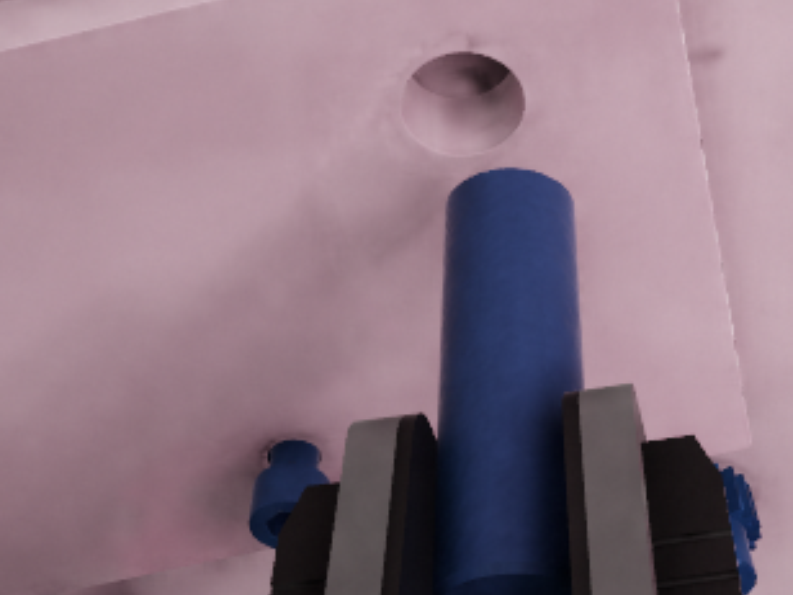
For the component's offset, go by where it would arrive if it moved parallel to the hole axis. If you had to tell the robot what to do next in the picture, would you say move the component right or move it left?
I'd say move it left.
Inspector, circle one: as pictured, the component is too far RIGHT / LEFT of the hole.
Right
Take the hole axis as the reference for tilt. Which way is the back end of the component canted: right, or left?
It's canted left.
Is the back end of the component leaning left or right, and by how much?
Left, 4°
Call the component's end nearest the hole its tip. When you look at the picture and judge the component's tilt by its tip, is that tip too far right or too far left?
The tip is too far right.
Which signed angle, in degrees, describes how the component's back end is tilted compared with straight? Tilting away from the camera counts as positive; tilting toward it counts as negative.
+12°
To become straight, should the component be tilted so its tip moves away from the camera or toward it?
It should be tilted so its tip moves away from the camera.
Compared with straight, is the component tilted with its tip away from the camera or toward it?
It's tilted with its tip toward the camera.
